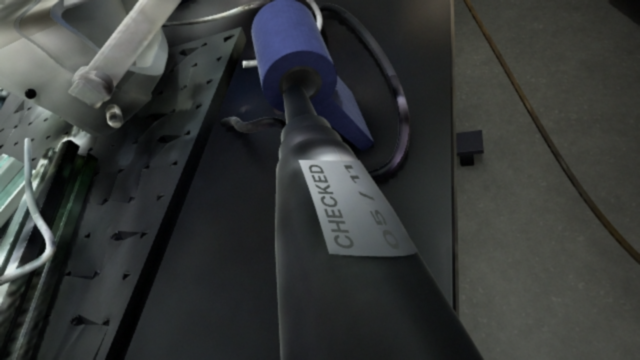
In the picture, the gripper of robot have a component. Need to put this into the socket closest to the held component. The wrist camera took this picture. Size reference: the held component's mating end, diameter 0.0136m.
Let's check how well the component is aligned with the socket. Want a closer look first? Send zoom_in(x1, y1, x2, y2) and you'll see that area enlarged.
zoom_in(190, 0, 360, 170)
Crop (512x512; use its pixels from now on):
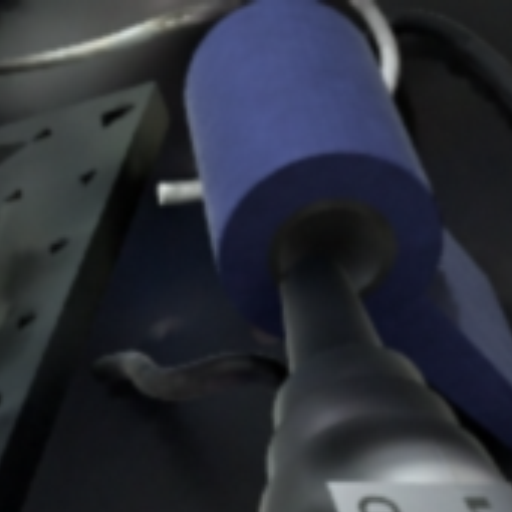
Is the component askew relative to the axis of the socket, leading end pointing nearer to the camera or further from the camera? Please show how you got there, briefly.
If it were straight, the component would be seen about 38° from end-on
It's seen about 33° from end-on
Its tail end leans 38 - 33 = 5° nearer to the camera, so its leading end points further from the camera
Final answer: Further
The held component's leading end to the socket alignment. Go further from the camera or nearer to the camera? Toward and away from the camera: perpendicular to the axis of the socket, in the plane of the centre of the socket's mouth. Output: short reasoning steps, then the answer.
Leading end at [314, 285], socket at [332, 255]
Gap along the axis ≈ 2.7 mm
Pushed straight in, it lands at [311, 274]
Its miss has a component of 12.5 px further from the camera
Scale that way ≈ 5.64 px/mm
Offset = 12.5 / 5.64 = 2.2 mm
Final answer: Nearer
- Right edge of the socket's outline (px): [384, 240]
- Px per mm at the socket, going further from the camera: 5.7
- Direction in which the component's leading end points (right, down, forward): [-0.21, -0.70, 0.69]
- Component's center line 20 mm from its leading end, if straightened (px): [339, 375]
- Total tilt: 4°
